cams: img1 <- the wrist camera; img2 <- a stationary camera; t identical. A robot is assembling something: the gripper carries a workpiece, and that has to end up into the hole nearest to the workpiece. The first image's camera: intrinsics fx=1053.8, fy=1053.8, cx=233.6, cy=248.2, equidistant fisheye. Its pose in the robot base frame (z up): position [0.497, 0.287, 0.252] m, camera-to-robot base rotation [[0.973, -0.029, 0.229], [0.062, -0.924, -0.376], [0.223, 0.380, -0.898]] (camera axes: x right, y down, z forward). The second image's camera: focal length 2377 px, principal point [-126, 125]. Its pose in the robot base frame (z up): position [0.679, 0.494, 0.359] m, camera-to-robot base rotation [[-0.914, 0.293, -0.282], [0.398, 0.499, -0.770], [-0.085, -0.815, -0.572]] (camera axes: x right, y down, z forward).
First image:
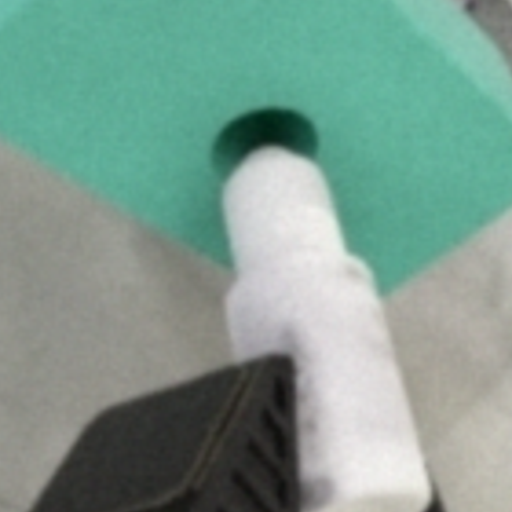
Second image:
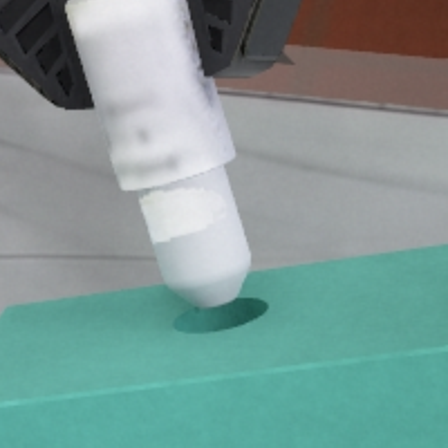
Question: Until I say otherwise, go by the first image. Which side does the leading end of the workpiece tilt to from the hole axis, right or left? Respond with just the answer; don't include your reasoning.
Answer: Right
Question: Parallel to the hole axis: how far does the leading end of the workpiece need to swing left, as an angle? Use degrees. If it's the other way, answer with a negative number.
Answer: 2
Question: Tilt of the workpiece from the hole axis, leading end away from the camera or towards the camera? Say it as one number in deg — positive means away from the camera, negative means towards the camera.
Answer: -7
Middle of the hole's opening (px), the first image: [265, 149]
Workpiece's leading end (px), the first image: [266, 160]
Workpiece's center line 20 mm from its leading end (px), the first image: [296, 283]
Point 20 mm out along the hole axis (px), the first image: [296, 257]
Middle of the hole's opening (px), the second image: [220, 315]
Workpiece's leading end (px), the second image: [217, 302]
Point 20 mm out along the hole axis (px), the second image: [192, 193]
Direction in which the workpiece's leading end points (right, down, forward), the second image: [0.30, 0.95, 0.08]
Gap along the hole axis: 1.9 mm
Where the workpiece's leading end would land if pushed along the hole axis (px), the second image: [220, 314]
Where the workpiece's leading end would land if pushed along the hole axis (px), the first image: [263, 151]
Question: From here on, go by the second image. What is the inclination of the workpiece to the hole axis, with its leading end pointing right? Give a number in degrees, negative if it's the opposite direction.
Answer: 4
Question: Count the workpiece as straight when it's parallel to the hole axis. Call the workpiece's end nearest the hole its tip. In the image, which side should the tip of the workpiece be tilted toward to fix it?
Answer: Left
